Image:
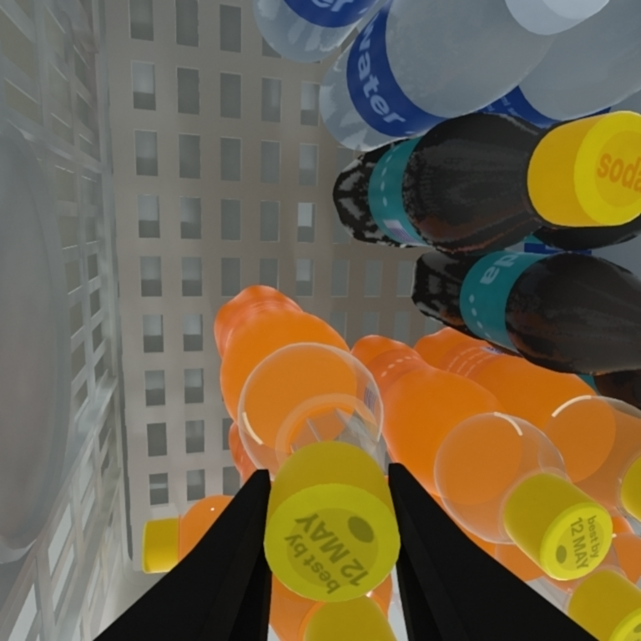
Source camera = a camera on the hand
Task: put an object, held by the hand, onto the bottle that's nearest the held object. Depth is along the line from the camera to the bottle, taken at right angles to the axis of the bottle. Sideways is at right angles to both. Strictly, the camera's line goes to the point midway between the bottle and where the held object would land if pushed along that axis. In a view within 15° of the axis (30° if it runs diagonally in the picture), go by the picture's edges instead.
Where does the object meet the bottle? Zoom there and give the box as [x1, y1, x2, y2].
[210, 380, 450, 620]
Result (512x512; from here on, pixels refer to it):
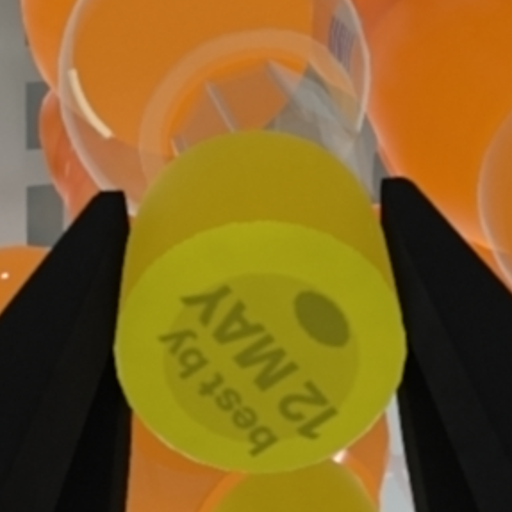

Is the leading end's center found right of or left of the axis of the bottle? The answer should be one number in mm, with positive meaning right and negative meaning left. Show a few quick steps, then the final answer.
Leading end at (255,242), bottle at (288,196)
Gap along the axis ≈ 8.4 mm
Pushed straight on, it lands at (235,203)
Its miss has a component of 49.8 px left
Scale that way ≈ 8.34 px/mm
Offset = 49.8 / 8.34 = 6.0 mm
Answer: -6.0

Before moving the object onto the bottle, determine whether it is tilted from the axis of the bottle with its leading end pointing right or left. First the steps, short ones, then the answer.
Leading end at (255,242)
10 mm back along its center line: (257,299)
If it were straight, that would be at (282,297)
The difference has a component of 22.4 px left
At about 9.92 px/mm, that's 22.4 / 9.92 = 2.3 mm
Its back end leans asin(2.3 / 10) = 13° that way, so its leading end points right
Answer: Right

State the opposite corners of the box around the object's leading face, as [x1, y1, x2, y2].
[131, 129, 378, 350]

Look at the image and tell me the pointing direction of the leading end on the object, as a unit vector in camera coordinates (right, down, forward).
[-0.01, -0.22, 0.98]

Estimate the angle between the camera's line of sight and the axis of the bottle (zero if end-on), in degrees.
35

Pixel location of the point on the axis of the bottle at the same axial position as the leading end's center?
(311,233)
